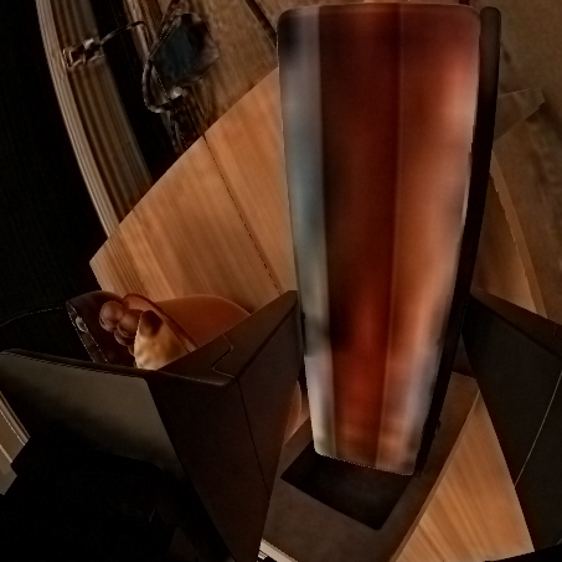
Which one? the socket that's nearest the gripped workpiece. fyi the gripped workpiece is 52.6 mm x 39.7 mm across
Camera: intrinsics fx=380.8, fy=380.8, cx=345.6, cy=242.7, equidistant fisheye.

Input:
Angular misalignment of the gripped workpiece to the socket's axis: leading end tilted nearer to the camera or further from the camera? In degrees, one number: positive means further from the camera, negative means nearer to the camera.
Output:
1.0
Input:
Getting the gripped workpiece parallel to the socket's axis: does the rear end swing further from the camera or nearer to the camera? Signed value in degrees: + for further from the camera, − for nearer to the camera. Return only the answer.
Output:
1.0
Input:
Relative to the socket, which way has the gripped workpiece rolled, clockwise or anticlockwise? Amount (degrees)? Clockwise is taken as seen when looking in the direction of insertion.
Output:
14.0° anticlockwise
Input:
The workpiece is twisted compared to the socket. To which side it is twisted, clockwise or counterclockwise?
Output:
Counterclockwise
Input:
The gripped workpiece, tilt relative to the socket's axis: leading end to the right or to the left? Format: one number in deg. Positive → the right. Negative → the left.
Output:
-1.6
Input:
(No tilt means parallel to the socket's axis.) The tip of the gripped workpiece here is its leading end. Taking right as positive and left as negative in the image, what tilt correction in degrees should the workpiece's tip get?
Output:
1.6°
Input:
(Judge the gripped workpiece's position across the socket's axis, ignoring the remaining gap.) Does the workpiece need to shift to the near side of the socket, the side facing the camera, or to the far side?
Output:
near
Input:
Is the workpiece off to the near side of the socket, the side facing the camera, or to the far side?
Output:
far
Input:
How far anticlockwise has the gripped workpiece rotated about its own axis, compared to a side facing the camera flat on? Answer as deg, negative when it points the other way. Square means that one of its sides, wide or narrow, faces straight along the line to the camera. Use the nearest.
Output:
-9.2
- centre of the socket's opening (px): [365, 451]
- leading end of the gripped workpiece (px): [385, 414]
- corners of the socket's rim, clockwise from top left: [355, 387], [442, 421], [378, 531], [279, 477]
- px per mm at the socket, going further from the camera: 2.1
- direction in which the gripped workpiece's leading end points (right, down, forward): [0.01, 0.88, 0.48]
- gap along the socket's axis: 0.0077 m
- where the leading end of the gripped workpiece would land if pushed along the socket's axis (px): [384, 425]
